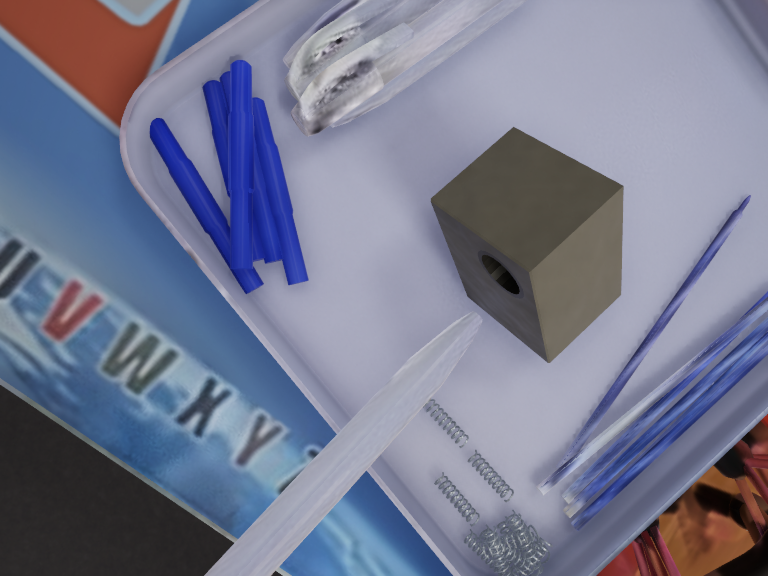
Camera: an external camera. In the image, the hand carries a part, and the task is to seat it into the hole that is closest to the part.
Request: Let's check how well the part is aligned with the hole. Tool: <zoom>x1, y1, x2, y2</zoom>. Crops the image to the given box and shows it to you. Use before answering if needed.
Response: <zoom>380, 210, 610, 440</zoom>
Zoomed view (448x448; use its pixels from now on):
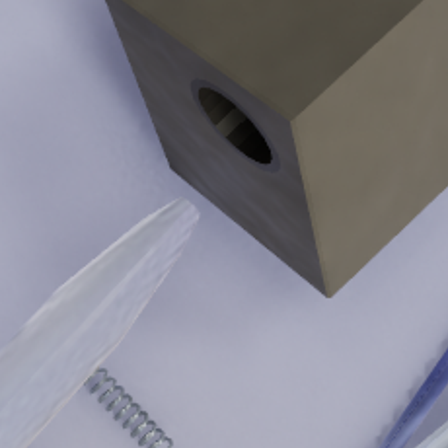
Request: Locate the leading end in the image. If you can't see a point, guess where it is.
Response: (189, 206)
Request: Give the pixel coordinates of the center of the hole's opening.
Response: (234, 126)
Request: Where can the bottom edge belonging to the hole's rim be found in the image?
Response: (270, 163)
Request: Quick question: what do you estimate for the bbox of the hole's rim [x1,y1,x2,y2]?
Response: [198, 87, 271, 163]
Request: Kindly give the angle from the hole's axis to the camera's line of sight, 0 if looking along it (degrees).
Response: 73°
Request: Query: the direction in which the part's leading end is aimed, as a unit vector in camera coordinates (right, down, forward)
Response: [0.69, -0.69, 0.23]
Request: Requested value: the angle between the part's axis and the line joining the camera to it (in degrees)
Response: 73°
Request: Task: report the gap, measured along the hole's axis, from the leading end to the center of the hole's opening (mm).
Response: 11.9 mm
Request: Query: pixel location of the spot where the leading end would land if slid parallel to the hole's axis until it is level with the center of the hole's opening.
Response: (260, 141)
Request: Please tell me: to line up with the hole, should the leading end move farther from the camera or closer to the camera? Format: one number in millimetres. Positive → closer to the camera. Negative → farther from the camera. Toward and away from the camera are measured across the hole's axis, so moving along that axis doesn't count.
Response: -3.4
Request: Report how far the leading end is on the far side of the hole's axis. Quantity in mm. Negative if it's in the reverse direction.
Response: -3.4
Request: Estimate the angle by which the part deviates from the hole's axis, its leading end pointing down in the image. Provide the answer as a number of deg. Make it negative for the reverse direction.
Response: -4
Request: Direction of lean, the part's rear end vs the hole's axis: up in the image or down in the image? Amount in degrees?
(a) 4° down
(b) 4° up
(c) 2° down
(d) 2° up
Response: a
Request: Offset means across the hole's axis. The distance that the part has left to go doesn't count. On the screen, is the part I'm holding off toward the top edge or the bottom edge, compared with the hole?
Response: bottom
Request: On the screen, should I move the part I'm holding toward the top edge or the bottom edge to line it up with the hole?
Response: top
